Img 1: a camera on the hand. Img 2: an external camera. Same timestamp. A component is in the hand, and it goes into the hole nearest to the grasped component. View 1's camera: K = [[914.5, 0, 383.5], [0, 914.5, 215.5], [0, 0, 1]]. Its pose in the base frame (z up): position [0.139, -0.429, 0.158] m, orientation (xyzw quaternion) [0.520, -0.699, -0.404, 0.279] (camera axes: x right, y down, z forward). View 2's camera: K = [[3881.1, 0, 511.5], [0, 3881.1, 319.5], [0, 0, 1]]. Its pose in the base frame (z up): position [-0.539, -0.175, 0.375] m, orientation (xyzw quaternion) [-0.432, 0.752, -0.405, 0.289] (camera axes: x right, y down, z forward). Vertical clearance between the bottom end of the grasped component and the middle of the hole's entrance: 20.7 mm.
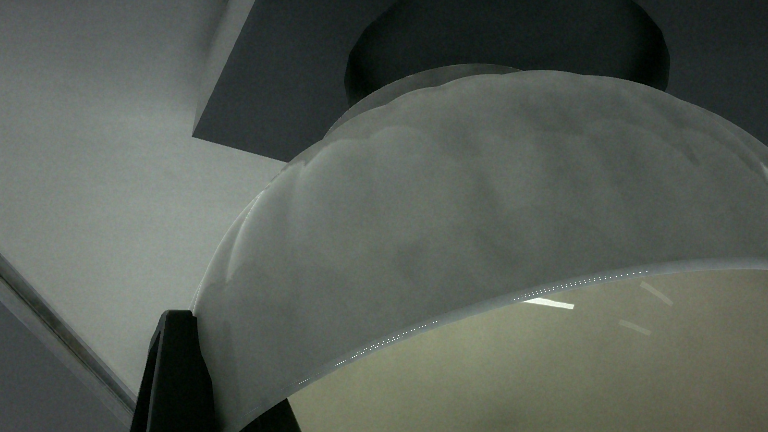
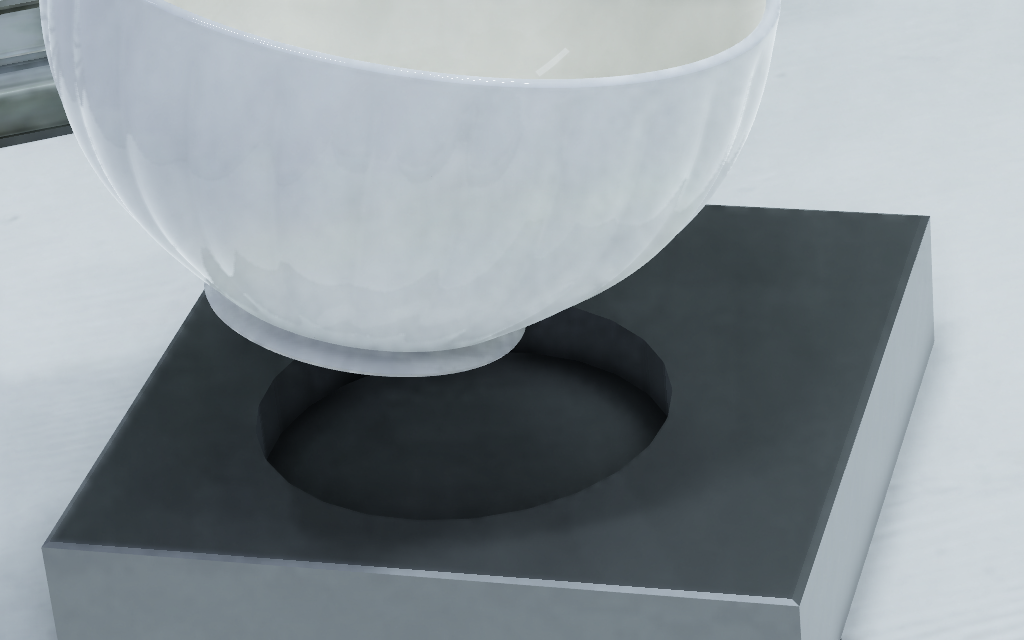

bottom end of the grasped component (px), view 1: [439, 155]
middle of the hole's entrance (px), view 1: [504, 88]
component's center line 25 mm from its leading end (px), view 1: [471, 255]
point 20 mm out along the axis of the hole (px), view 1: [507, 162]
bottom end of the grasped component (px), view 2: [365, 305]
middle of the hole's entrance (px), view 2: [463, 404]
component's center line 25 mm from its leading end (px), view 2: [384, 169]
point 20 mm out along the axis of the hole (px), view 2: [452, 303]
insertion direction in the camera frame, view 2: [0.08, 0.86, 0.51]
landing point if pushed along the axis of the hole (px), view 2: [377, 409]
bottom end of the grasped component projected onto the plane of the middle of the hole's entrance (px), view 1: [439, 78]
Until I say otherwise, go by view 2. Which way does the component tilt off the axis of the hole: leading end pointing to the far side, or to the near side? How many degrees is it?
5 degrees to the near side
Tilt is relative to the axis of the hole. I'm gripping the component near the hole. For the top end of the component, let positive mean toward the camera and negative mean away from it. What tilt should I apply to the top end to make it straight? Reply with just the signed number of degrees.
5
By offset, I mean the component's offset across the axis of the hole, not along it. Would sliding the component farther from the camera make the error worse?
Yes
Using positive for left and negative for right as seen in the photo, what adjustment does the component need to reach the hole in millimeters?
-15 mm
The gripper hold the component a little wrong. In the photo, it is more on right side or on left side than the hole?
Left side
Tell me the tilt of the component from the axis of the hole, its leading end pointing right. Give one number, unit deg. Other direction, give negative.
-13
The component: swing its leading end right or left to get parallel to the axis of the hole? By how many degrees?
13 degrees right
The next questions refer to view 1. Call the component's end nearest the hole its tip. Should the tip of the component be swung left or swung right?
It should be swung right.
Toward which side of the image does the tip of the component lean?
Left
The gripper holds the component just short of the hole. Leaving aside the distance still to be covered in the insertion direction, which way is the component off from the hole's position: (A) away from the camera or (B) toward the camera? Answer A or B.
B
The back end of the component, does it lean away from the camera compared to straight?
No
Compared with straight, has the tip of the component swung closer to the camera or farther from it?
farther
